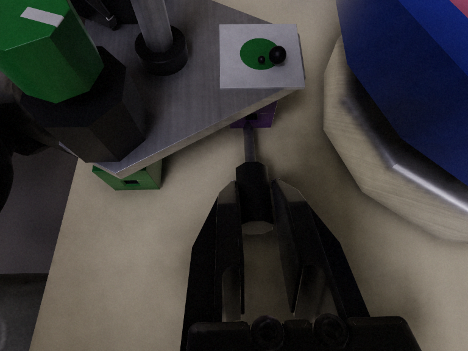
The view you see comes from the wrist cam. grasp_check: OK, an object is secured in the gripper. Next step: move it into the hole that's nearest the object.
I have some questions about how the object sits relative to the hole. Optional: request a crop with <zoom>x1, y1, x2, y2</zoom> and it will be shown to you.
<zoom>200, 100, 300, 200</zoom>
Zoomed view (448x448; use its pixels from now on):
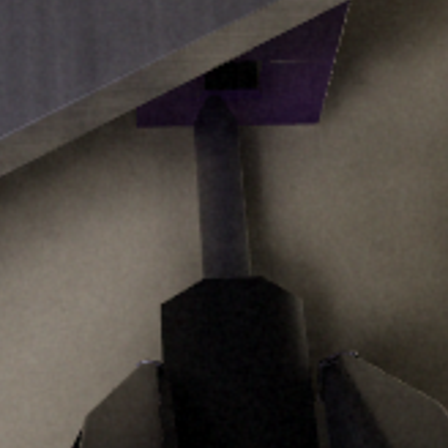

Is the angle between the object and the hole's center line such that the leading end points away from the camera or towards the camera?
away

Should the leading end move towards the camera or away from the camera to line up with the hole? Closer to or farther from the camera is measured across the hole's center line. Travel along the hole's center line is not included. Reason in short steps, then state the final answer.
Leading end at (213, 99), hole at (232, 79)
Gap along the axis ≈ 1.1 mm
Pushed straight in, it lands at (212, 91)
Its miss has a component of 10.6 px away from the camera
Scale that way ≈ 4.83 px/mm
Offset = 10.6 / 4.83 = 2.2 mm
So: towards

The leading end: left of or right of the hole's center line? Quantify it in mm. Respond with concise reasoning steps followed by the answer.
Leading end at (213, 99), hole at (232, 79)
Gap along the axis ≈ 1.1 mm
Pushed straight in, it lands at (212, 91)
Its miss has a component of 20.6 px left
Scale that way ≈ 8.9 px/mm
Offset = 20.6 / 8.9 = 2.3 mm
So: 2.3 mm left

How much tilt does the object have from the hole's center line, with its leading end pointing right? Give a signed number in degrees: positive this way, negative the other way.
-1
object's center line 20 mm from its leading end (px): (224, 241)
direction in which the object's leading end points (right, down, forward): [-0.03, -0.84, 0.54]
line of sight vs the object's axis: 47°
